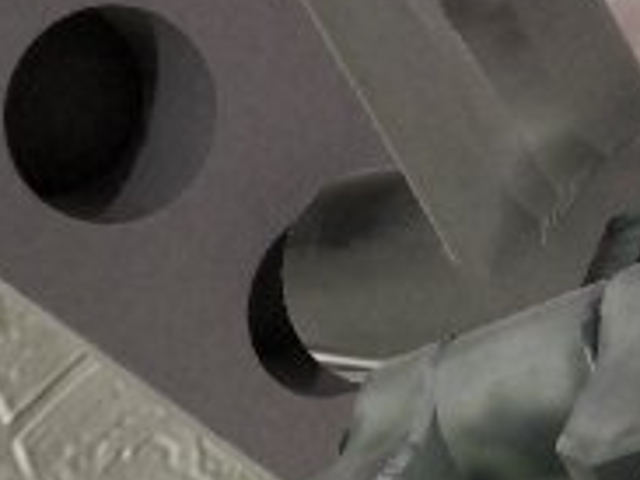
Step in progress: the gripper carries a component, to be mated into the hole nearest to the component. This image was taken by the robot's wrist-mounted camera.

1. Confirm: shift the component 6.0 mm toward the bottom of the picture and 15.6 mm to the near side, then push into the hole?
Not yet. That move goes the wrong way. Swing the component's tail end 10 degrees toward the bottom of the picture and 5 degrees to the far side, pivoting on its leading end. Move the component 6.0 mm toward the bottom of the picture and 15.6 mm to the far side. Then guide it straight in.
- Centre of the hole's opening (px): (336, 302)
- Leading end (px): (377, 275)
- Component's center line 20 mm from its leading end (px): (453, 272)
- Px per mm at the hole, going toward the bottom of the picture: 6.0
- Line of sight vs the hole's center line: 33 degrees
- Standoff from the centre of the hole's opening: 32.1 mm
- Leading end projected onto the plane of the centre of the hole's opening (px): (272, 240)
